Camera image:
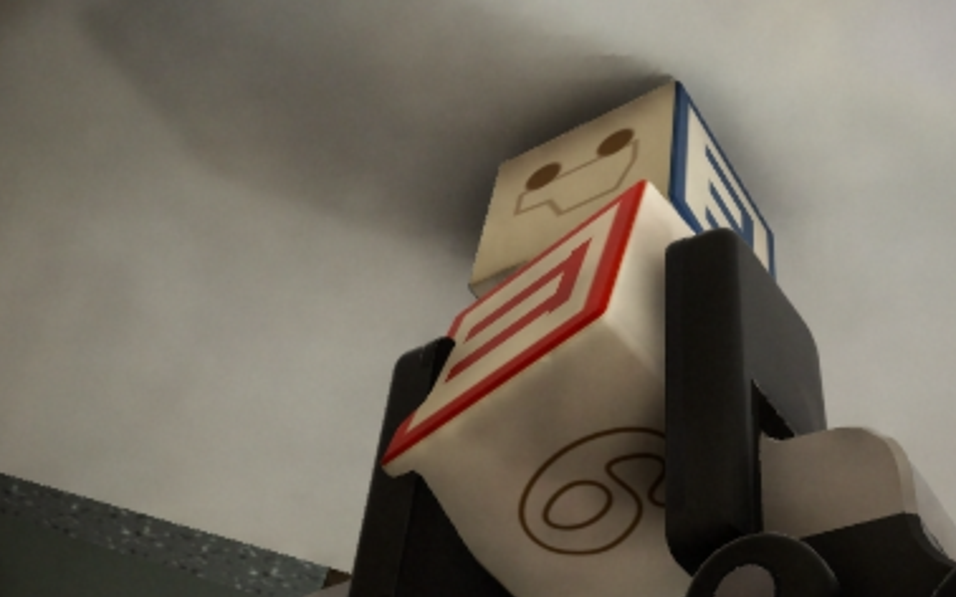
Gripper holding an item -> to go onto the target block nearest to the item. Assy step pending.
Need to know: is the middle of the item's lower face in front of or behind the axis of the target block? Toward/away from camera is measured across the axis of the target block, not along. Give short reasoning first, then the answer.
Leading end at (630, 340), target block at (625, 328)
Gap along the axis ≈ 13.1 mm
Pushed straight on, it lands at (636, 273)
Its miss has a component of 55.2 px toward the viewer
Scale that way ≈ 6.27 px/mm
Offset = 55.2 / 6.27 = 8.8 mm
Answer: in front
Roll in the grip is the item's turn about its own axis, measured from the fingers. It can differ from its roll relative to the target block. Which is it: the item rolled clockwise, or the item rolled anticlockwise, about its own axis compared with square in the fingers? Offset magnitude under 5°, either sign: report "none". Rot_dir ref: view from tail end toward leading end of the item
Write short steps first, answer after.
Across its leading end, its midline runs from (545, 248) to (711, 429)
Square in the fingers, that would run from (569, 234) to (687, 440)
So it's rolled about 13° anticlockwise
Answer: anticlockwise
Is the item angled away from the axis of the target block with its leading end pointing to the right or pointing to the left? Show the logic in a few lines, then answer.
Leading end at (630, 340)
20 mm back along its center line: (604, 440)
If it were straight, that would be at (619, 464)
The difference has a component of 17.3 px to the left
At about 9.75 px/mm, that's 17.3 / 9.75 = 1.8 mm
Its tail end leans asin(1.8 / 20) = 5° that way, so its leading end points to the right
Answer: right
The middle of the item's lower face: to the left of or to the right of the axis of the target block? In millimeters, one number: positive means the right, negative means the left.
0.8
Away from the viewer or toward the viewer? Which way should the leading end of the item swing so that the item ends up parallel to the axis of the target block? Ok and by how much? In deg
toward, 8°
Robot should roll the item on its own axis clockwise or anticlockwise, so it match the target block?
clockwise
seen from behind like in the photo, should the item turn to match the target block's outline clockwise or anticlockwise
clockwise
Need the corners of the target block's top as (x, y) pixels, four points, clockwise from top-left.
(462, 287), (672, 193), (784, 368), (584, 442)
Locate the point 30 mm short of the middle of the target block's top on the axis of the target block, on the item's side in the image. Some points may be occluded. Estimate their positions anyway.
(607, 500)
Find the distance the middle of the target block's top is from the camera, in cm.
16.3 cm
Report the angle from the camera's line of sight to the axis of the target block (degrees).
39°
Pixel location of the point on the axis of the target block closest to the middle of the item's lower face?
(618, 396)
